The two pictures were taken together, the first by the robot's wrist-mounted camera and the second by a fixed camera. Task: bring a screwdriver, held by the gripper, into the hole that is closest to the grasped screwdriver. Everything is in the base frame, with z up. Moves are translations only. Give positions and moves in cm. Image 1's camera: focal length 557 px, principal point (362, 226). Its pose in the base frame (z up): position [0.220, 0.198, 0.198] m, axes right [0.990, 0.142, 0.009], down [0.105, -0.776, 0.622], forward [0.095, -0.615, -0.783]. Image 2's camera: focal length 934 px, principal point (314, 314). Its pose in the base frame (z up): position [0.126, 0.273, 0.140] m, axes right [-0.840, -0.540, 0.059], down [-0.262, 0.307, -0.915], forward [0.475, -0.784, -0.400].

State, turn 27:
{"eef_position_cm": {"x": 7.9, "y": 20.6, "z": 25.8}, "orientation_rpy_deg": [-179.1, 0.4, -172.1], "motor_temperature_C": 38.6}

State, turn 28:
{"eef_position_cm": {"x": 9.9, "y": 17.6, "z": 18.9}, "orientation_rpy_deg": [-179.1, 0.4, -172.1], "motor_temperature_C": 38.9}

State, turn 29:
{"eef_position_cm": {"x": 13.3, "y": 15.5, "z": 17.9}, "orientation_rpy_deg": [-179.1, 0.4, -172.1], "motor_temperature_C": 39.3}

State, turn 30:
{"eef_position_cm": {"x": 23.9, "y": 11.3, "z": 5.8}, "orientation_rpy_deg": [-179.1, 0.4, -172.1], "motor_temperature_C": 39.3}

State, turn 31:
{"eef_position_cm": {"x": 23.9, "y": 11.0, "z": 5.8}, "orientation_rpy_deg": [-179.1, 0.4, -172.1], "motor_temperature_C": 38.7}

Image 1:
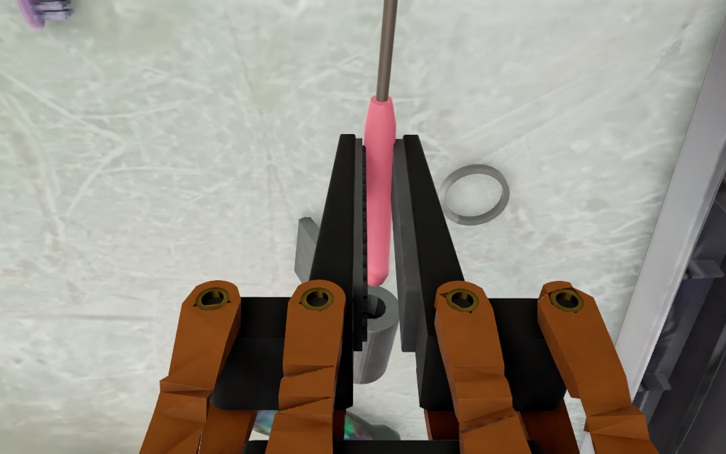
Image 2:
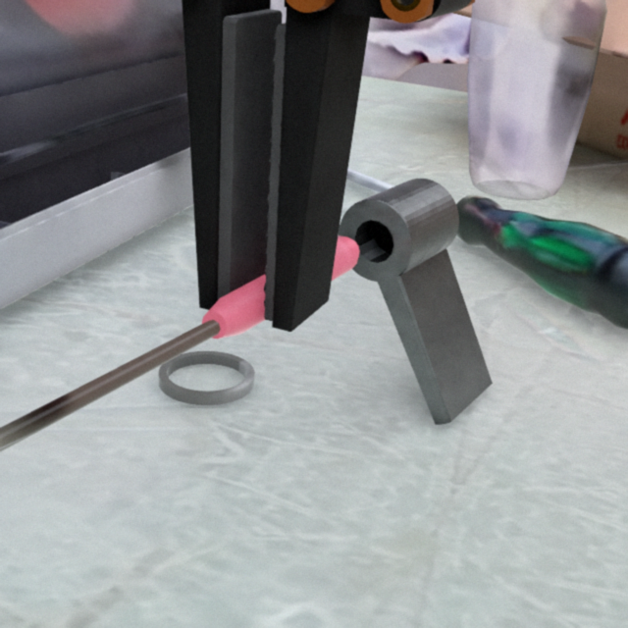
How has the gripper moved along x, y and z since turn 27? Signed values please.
{"x": 16.0, "y": -9.6, "z": -20.0}
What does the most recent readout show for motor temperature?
38.7 C
